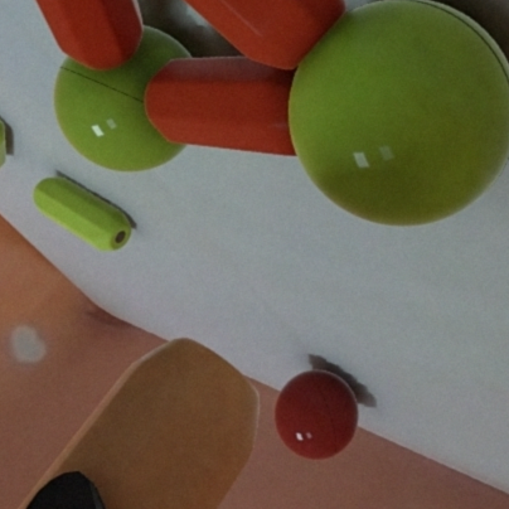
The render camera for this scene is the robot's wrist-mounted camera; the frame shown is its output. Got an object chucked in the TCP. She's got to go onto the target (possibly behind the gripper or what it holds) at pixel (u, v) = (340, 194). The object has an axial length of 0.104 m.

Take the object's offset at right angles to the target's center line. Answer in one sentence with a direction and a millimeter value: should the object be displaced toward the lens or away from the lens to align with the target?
It should be displaced 1.6 mm toward the lens.
